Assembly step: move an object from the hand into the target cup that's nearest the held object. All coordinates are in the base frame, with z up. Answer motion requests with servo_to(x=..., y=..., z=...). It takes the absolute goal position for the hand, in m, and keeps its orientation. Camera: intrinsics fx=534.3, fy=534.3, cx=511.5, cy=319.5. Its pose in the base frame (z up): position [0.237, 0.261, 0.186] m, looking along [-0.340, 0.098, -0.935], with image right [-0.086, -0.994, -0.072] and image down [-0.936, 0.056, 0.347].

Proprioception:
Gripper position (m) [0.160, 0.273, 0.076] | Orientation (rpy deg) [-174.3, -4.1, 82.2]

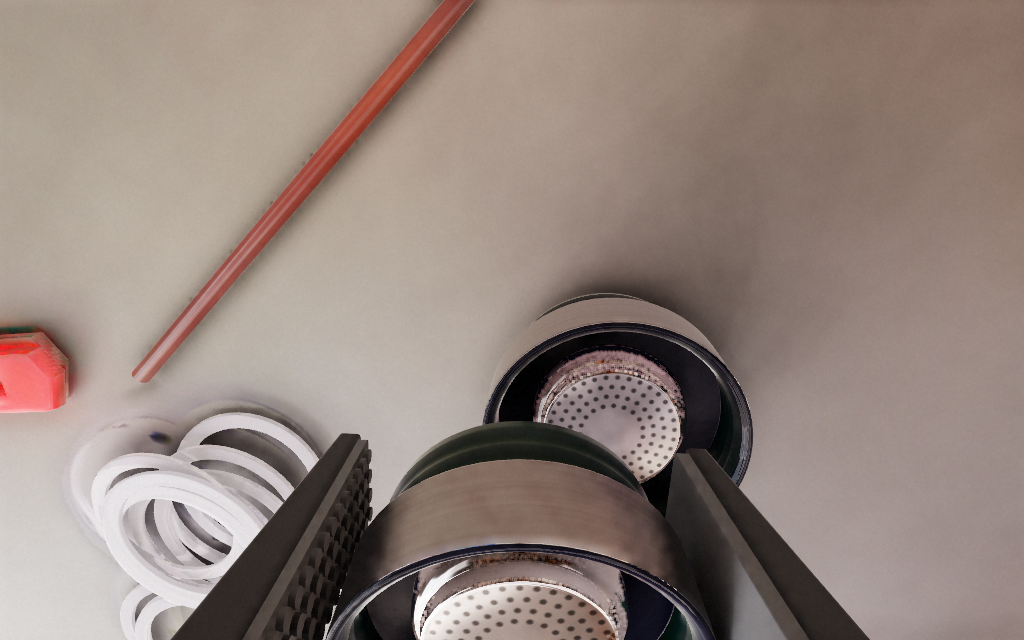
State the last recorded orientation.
[-174.3, -4.1, 82.2]

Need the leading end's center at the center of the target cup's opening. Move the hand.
servo_to(x=0.169, y=0.249, z=0.059)
